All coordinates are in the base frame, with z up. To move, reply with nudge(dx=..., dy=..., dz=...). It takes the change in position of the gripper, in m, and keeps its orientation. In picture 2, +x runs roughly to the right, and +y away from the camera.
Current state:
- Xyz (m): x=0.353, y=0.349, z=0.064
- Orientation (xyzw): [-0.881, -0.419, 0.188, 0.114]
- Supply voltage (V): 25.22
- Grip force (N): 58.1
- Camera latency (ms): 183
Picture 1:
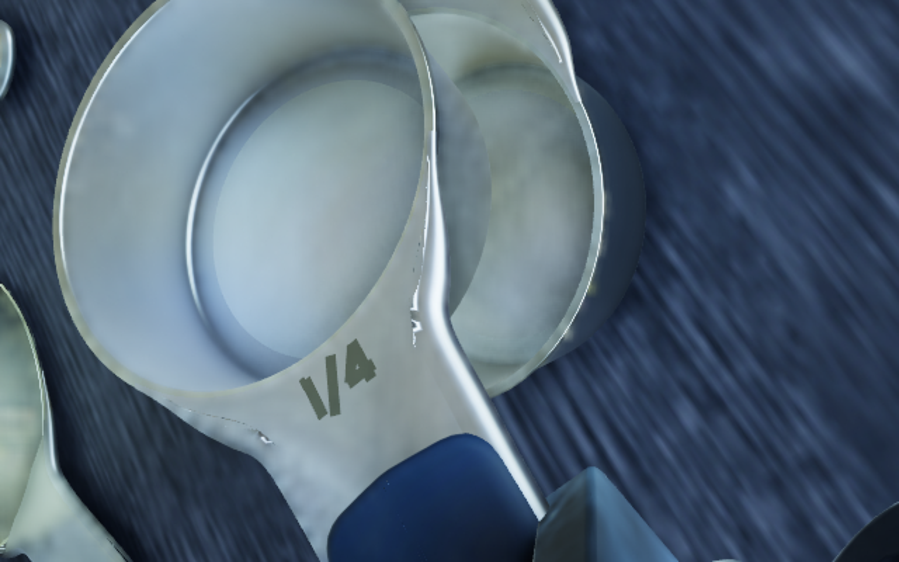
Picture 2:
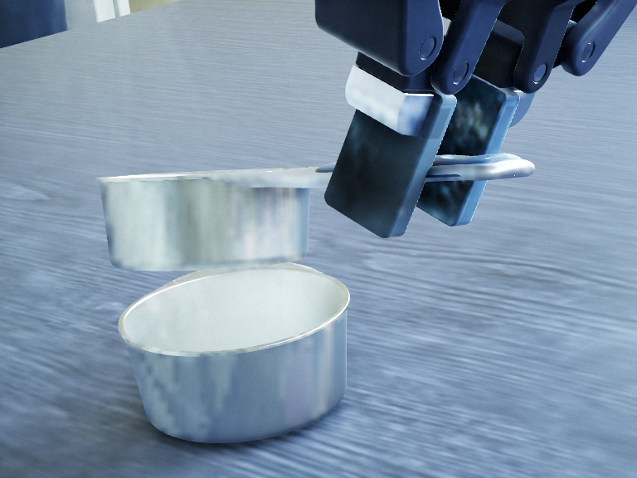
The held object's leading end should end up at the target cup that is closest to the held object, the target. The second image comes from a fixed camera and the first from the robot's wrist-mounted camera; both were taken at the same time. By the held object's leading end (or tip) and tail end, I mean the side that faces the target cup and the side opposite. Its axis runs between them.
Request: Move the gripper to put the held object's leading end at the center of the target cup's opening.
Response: nudge(dx=0.005, dy=0.003, dz=-0.015)
